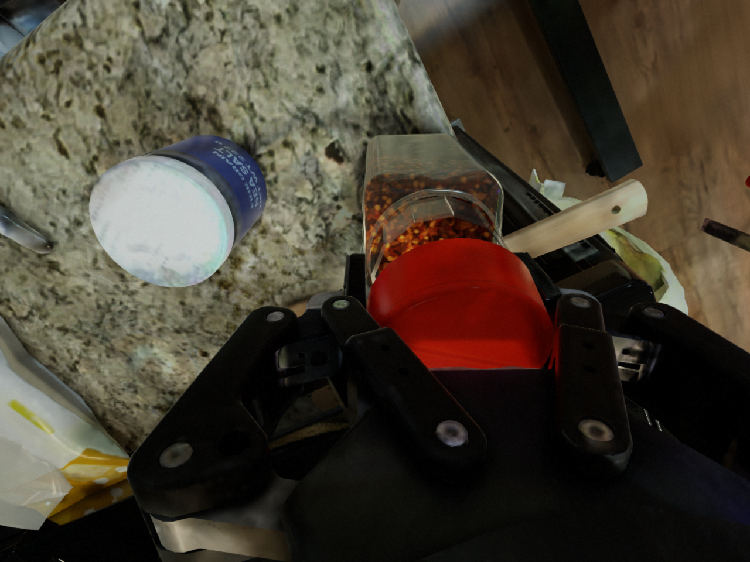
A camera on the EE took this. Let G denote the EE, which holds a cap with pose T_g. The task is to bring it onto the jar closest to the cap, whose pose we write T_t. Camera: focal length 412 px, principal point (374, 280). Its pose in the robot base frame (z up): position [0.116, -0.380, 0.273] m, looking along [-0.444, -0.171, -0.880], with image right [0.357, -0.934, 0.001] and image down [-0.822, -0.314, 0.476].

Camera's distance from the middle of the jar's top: 14.8 cm
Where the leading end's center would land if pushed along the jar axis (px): (445, 293)
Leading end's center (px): (449, 306)
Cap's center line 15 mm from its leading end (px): (455, 339)

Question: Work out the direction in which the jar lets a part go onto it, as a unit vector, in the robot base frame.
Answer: [0.00, 0.00, -1.00]

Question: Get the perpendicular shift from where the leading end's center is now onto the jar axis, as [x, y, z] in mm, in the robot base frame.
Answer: [4.4, 3.4, 0.0]
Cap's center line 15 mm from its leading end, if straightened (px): (456, 331)
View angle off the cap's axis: 44.7°

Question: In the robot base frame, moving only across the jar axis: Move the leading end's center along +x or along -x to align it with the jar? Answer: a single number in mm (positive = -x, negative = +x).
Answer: -4.4
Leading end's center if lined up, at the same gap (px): (445, 292)

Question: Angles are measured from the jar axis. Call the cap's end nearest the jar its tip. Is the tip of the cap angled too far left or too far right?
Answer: Too far right

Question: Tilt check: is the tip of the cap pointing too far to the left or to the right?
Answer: right
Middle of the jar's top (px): (442, 280)

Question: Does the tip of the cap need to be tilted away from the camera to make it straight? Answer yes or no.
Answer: yes

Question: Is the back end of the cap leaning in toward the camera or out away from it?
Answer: away

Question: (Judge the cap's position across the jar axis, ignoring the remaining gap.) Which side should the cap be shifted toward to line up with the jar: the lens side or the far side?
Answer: the lens side

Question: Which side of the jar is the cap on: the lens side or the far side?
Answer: the far side
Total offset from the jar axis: 5.6 mm
